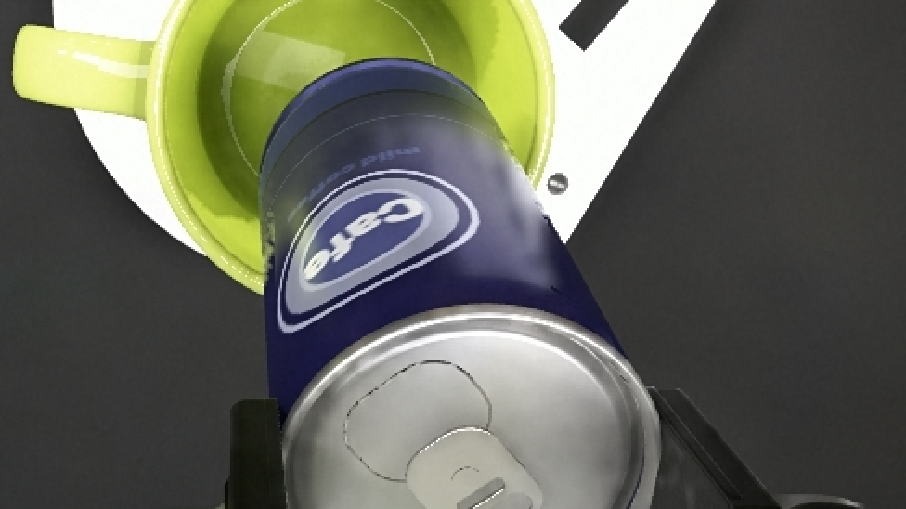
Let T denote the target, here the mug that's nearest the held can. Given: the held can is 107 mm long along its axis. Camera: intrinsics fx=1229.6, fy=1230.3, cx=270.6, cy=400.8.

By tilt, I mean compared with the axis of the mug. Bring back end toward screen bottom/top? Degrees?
Toward screen top, 17°
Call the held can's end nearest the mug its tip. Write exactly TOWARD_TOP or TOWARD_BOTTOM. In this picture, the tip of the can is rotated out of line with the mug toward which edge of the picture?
TOWARD_TOP
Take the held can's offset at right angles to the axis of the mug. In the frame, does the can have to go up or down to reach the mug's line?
It has to go up in the frame.
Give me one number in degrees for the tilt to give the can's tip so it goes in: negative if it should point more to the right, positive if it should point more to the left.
-3°
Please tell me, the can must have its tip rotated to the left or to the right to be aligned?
To the right.
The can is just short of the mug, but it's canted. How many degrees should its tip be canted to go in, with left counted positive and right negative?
-3°
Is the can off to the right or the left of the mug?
It's off to the right.
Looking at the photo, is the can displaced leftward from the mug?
No
